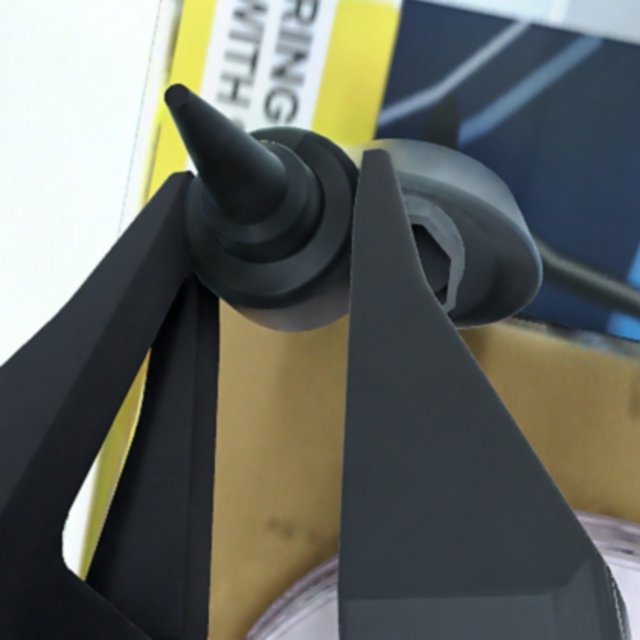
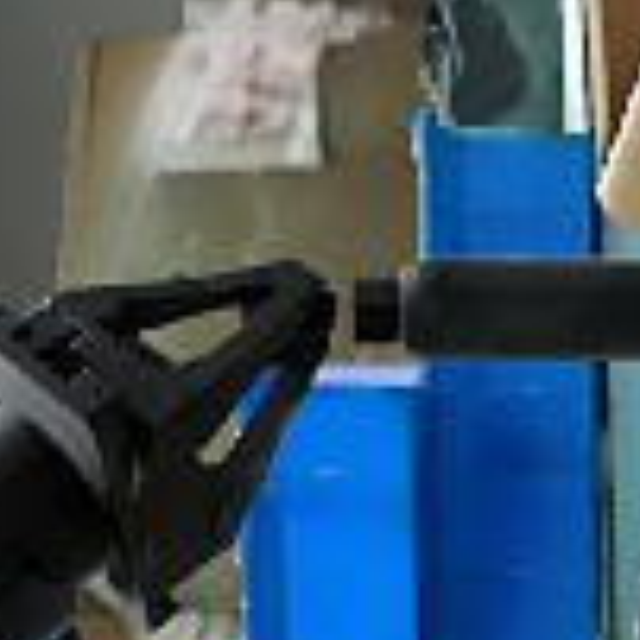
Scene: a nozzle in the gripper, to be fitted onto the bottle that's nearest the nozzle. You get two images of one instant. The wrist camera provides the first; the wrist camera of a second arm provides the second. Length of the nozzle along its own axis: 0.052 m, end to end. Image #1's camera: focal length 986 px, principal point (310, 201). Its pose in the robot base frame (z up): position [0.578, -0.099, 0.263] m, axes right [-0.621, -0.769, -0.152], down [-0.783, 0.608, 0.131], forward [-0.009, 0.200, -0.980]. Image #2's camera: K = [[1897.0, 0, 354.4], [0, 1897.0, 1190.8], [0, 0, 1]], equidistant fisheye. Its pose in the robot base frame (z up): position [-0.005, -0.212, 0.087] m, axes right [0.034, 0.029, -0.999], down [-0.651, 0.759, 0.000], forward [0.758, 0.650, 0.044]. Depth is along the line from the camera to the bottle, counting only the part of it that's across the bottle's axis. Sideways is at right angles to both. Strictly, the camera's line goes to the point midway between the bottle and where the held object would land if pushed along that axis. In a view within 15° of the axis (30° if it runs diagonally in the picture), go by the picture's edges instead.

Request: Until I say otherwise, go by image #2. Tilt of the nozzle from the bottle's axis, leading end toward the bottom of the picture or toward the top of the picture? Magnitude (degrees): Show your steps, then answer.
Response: Leading end at (318, 322)
50 mm back along its center line: (179, 279)
If it were straight, that would be at (155, 328)
The difference has a component of 47.7 px toward the top of the picture
At about 3.11 px/mm, that's 47.7 / 3.11 = 15.3 mm
Its rear end leans asin(15.3 / 50) = 18° that way, so its leading end points toward the bottom of the picture
Answer: down, 18°
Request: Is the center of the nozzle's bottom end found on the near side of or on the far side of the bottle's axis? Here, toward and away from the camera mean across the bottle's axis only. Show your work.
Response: Image #2: leading end at (318, 322), bottle at (353, 310)
Image #1: leading end at (297, 245), bottle at (395, 274)
Let g be the gap along the axis, d the offset away from image #2's camera, and s the offset downward in image #2
s ≈ 3.3 mm
In image #2 it looks 10.7 mm out along the axis: 1.0 g - 0.04 d = 10.7
In image #1 it looks -15.0 mm across the axis (right is positive): -0.94 d - 0.34 s = -15.0
Solving: g = 11.3 mm, d = 14.8 mm
Answer: far side
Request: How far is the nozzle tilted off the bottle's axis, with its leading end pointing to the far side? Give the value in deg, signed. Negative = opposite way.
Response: -21
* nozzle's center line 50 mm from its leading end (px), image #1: (183, 104)
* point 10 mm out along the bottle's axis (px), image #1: (391, 288)
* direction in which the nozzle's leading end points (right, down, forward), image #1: [0.22, 0.33, 0.92]
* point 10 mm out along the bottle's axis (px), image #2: (320, 311)
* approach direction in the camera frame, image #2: [1.00, 0.00, -0.04]
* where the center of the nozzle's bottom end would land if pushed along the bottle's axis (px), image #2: (356, 321)
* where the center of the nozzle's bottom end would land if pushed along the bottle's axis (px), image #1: (309, 233)
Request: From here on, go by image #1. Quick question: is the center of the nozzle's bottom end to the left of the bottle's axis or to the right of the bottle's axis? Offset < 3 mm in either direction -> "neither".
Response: left
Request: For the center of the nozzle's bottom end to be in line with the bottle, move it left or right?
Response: right
